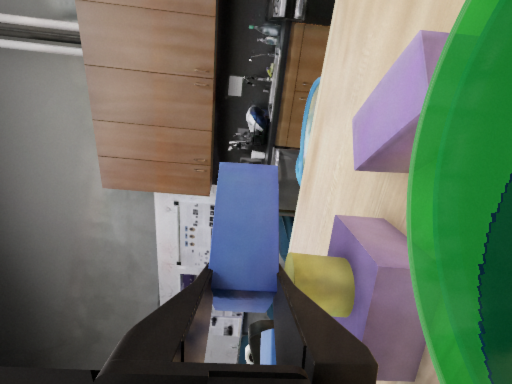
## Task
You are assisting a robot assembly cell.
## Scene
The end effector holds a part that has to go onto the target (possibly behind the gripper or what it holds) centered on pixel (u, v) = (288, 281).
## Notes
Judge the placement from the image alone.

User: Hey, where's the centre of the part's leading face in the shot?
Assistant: (271, 244)
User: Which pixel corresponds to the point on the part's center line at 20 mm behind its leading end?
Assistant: (241, 242)
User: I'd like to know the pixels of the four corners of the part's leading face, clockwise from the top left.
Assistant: (278, 164), (280, 293), (265, 314), (266, 215)
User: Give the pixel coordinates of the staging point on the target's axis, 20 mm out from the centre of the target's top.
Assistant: (258, 279)
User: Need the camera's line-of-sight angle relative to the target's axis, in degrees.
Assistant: 79
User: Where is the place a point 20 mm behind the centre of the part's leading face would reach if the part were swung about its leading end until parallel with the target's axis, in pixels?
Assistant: (241, 242)
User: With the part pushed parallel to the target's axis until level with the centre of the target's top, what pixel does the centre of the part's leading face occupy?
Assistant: (290, 245)
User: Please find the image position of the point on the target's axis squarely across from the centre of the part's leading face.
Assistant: (269, 280)
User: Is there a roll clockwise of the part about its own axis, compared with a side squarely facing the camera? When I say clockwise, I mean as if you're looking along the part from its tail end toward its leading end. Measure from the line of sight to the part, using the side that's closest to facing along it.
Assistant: No
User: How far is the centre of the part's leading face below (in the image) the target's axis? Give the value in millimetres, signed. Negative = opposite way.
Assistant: -23
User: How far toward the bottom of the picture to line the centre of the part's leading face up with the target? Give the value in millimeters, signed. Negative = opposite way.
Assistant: 23
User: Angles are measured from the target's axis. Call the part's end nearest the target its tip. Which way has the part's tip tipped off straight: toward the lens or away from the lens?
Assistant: Toward the lens, by 2°.
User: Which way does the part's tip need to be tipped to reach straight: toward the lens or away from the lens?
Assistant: Away from the lens, by 2°.
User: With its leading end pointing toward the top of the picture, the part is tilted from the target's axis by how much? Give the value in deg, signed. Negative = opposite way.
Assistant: 1
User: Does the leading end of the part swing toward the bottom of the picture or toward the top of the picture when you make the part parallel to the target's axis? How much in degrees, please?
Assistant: 1° down
